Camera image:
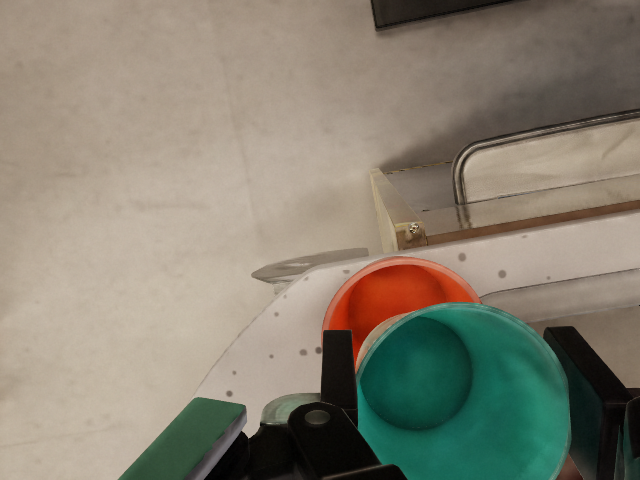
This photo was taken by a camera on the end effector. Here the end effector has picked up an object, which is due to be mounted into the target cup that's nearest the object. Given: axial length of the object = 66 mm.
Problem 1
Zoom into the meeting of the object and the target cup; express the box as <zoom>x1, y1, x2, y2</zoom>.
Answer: <zoom>230, 130, 580, 480</zoom>
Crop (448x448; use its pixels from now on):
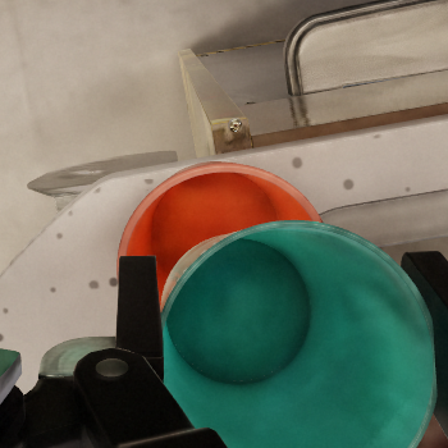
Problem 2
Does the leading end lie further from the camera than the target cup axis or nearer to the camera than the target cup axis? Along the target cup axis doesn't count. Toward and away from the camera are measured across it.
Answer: Further
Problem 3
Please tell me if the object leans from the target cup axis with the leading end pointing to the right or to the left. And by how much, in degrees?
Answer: Left, 6.5°
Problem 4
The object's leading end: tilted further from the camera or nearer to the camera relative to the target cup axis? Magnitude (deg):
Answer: Further, 10.6°
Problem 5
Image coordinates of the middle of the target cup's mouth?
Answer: (224, 270)
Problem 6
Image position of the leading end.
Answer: (236, 309)
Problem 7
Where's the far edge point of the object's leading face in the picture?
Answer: (256, 384)
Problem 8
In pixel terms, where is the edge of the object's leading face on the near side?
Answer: (215, 235)
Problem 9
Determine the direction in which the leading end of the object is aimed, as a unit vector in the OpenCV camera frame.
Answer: [-0.02, 0.05, 1.00]
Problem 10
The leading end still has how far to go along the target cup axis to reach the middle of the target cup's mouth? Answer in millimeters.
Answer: 24 mm
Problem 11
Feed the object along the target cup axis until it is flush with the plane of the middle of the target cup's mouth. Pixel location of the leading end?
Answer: (228, 278)
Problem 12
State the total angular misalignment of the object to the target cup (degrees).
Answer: 12.4°
